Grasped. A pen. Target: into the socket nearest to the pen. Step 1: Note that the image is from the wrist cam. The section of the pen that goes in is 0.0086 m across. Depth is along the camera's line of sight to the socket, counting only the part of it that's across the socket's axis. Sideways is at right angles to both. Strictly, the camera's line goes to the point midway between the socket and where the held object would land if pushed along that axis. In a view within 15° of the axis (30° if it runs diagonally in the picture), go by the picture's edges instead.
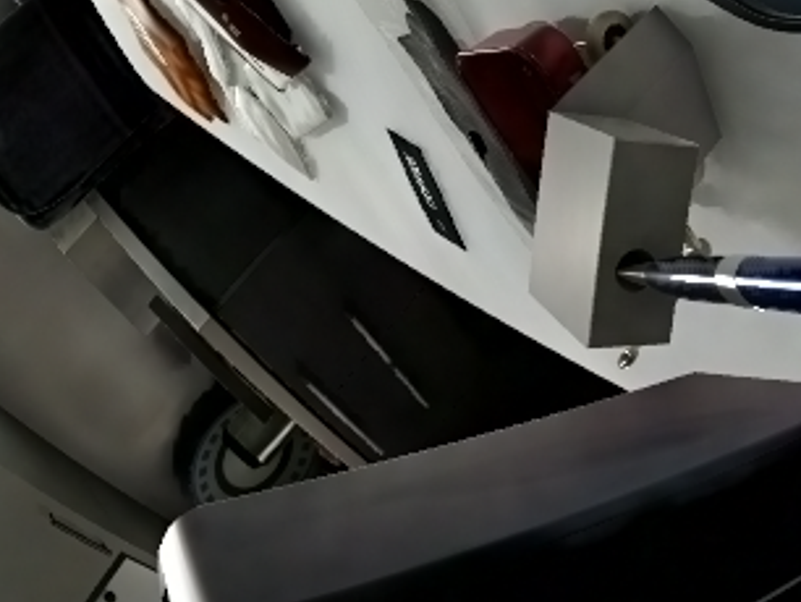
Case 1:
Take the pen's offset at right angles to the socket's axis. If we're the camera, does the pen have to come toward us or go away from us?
away from us

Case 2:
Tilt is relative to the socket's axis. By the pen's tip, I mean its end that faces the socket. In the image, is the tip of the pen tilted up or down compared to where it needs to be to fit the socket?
down

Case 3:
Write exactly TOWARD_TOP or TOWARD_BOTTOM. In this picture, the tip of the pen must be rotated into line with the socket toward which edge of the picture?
TOWARD_TOP

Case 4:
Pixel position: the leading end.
[620, 272]

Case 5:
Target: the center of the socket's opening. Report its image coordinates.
[635, 270]

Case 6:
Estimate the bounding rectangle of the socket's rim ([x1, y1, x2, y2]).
[615, 249, 655, 292]

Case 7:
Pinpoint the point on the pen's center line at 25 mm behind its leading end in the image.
[678, 276]

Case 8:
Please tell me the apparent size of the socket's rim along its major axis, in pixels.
45

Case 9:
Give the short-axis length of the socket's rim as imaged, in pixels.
38

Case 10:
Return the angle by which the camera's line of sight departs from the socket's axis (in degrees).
33

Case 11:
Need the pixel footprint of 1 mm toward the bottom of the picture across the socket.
4.0

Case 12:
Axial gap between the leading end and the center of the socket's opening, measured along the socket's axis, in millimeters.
2.2 mm

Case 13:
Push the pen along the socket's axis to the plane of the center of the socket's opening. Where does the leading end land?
[616, 270]

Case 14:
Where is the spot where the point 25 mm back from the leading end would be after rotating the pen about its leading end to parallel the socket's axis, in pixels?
[669, 306]
